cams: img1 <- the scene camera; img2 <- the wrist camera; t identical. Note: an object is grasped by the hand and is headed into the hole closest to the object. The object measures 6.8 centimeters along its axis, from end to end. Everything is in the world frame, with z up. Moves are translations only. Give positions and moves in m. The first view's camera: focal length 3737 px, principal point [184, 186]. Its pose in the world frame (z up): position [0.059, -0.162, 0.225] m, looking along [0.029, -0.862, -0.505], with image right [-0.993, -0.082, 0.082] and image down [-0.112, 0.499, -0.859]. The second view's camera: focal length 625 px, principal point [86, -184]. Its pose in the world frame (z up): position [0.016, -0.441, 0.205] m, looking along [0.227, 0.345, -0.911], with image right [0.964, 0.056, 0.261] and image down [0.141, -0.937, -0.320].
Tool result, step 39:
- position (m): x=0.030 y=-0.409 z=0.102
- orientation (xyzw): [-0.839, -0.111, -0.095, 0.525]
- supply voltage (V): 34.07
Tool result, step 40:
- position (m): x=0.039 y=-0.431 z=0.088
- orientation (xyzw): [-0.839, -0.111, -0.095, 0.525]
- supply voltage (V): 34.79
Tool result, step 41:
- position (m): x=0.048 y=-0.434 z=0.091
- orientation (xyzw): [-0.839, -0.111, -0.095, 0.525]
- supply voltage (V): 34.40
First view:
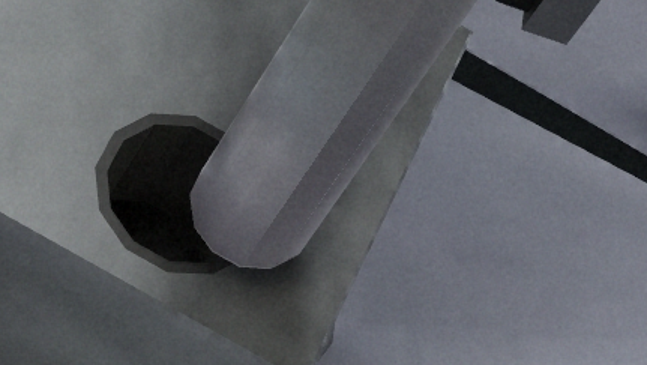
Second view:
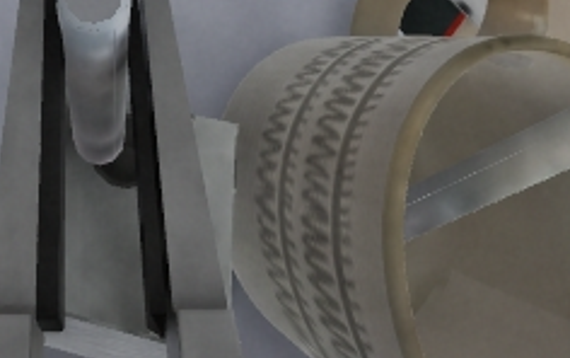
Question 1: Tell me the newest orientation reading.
[-0.839, -0.111, -0.095, 0.525]
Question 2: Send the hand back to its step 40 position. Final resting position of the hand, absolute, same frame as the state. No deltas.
x=0.039 y=-0.431 z=0.088
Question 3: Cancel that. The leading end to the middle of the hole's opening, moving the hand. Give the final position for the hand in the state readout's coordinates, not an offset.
x=0.054 y=-0.436 z=0.092
